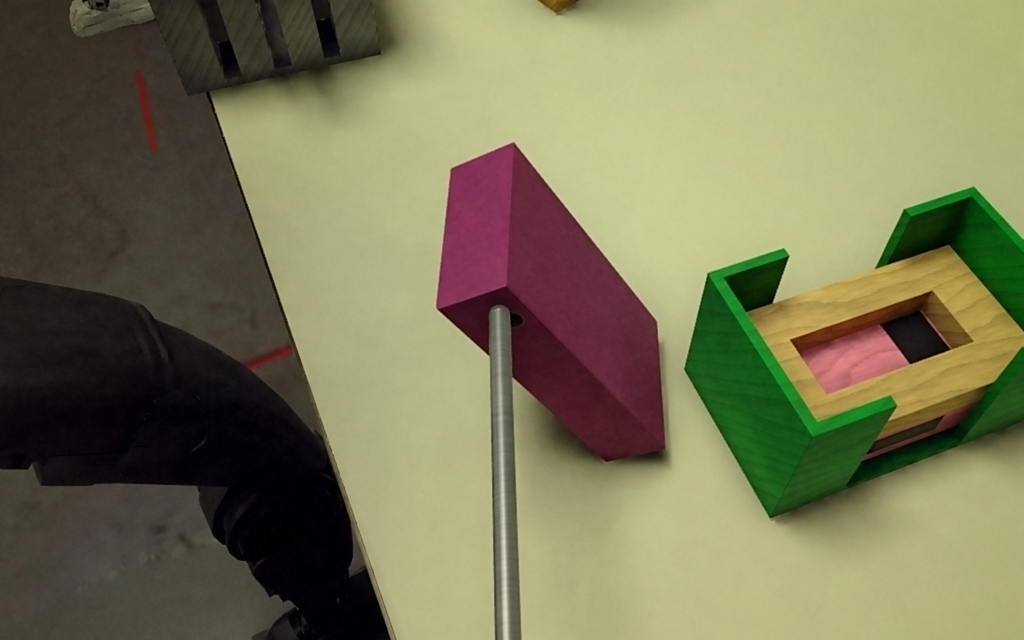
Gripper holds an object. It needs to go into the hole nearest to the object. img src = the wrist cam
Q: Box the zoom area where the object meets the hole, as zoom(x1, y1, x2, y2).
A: zoom(380, 220, 620, 460)
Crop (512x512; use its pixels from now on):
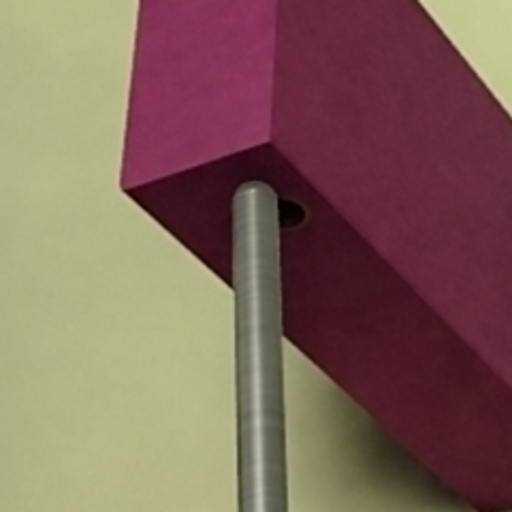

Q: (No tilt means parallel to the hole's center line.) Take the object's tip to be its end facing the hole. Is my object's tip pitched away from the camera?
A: Yes.

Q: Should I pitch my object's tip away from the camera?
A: No.

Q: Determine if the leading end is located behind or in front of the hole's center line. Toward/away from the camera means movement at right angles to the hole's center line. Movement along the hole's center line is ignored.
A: in front

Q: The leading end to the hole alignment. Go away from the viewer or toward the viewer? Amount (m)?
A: 0.0067 m away

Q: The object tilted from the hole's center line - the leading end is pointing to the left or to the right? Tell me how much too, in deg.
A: 4 degrees left

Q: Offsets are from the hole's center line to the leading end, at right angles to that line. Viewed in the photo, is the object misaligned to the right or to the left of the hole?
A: Left

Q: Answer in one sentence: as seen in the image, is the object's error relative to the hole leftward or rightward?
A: Its error is leftward.

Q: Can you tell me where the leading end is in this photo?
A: (254, 185)

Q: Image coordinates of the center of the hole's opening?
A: (280, 214)

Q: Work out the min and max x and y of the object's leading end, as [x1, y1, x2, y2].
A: [232, 172, 275, 198]

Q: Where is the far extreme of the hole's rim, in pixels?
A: (279, 228)

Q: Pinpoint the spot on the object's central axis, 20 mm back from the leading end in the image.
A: (258, 357)

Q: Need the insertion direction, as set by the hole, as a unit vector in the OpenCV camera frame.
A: [0.04, -0.82, 0.58]

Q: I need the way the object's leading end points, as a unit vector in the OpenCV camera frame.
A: [-0.03, -0.79, 0.61]

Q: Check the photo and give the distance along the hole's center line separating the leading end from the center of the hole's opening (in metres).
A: 0.0015

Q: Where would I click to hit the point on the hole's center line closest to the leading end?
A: (279, 226)

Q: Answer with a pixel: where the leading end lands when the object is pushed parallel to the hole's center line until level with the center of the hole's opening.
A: (255, 173)

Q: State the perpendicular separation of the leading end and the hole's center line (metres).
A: 0.0073
